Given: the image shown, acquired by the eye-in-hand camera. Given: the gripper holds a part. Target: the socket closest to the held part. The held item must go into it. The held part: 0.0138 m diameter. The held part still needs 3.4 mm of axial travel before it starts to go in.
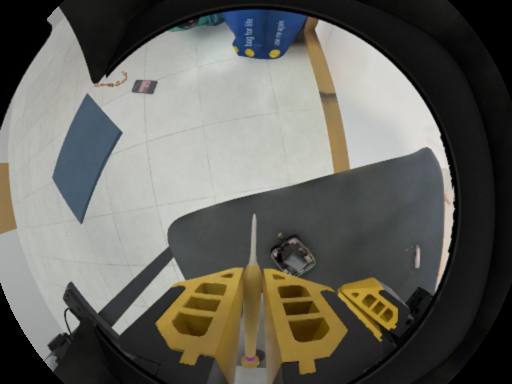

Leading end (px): (250, 362)
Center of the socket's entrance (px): (256, 355)
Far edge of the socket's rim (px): (254, 349)
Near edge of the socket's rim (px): (258, 362)
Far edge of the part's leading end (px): (248, 355)
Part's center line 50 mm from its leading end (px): (251, 328)
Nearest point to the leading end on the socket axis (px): (255, 353)
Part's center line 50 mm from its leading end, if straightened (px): (237, 325)
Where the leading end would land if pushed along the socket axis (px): (250, 364)

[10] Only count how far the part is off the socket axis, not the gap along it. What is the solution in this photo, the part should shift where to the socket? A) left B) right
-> B

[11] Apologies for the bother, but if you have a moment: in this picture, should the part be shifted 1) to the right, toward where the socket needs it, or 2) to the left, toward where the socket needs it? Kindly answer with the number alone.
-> 1

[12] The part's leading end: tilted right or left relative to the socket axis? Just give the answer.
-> Left

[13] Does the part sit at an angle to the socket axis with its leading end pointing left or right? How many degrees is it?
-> Left, 9 degrees

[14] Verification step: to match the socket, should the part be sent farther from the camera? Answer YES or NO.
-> YES

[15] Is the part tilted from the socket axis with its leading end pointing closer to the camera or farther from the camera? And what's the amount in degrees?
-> Farther, 6 degrees

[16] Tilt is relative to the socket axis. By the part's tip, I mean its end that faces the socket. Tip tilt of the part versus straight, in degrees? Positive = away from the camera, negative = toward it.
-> +6°
